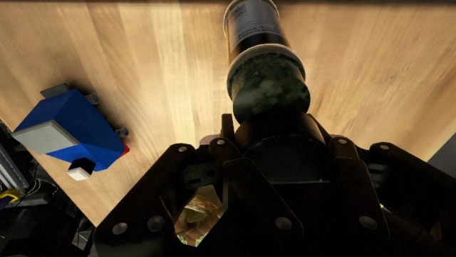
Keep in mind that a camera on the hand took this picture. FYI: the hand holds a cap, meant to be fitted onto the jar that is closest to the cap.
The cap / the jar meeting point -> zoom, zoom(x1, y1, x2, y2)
zoom(160, 10, 350, 200)
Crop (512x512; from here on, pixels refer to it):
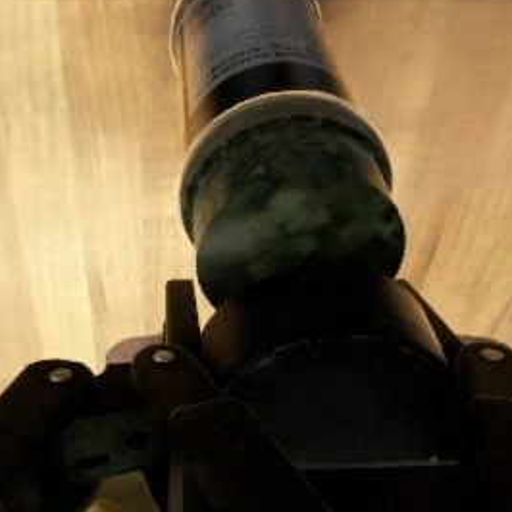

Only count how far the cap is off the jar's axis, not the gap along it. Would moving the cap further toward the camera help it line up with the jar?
Yes

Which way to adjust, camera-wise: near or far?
Near.

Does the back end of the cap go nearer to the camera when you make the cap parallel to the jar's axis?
no

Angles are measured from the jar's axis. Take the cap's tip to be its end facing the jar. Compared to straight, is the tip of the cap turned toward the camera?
No

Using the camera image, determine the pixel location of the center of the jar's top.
(299, 261)

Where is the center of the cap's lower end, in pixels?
(310, 360)

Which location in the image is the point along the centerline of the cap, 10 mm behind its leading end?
(318, 394)

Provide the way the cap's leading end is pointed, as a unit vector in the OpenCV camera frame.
[-0.01, -0.64, 0.77]

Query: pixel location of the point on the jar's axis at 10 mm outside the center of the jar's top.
(307, 295)

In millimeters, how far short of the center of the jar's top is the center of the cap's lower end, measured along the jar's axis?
7.8 mm

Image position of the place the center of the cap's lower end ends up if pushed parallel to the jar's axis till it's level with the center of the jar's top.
(304, 333)

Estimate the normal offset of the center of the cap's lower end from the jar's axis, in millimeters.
20.9
